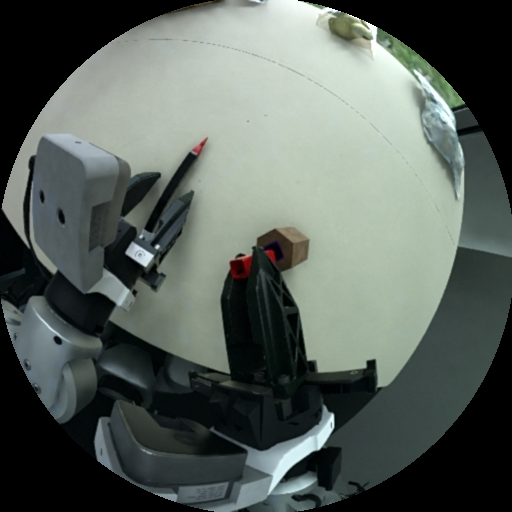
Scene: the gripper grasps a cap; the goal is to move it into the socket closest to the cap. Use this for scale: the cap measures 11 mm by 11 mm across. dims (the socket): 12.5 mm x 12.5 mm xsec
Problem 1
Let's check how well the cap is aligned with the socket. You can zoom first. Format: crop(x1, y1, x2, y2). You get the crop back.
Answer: crop(200, 210, 300, 310)
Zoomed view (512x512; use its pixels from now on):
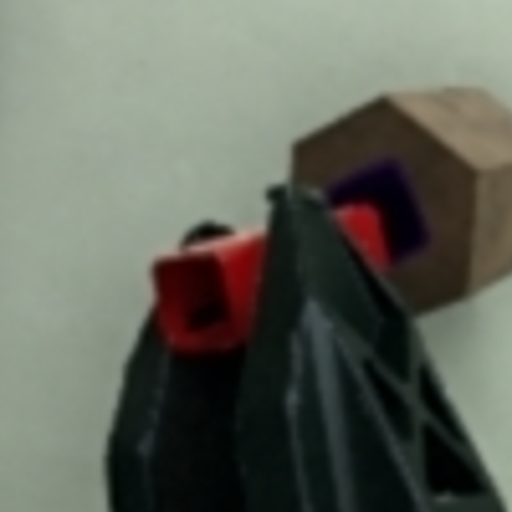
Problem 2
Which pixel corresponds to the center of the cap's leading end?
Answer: (354, 243)
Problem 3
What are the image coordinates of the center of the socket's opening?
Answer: (375, 217)
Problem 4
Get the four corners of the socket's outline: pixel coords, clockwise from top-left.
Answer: (326, 193), (393, 161), (427, 242), (358, 271)
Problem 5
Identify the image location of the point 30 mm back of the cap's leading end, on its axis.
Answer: (221, 291)
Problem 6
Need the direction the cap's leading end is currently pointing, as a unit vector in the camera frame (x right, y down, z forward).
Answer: [0.55, -0.17, 0.81]
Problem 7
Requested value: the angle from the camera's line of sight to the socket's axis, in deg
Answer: 30°
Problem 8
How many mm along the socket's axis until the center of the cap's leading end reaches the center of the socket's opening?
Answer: 7.2 mm
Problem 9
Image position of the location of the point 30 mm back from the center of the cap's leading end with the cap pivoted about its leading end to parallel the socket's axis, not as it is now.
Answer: (218, 288)
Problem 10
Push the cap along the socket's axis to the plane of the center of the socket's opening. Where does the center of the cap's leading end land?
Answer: (379, 235)
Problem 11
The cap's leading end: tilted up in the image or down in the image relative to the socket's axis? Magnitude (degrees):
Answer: Up, 1°
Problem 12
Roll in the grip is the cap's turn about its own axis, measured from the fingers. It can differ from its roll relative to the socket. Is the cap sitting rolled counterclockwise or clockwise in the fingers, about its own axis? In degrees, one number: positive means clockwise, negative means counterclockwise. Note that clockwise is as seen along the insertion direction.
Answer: 13
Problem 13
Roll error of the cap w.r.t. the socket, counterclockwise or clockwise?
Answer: Clockwise
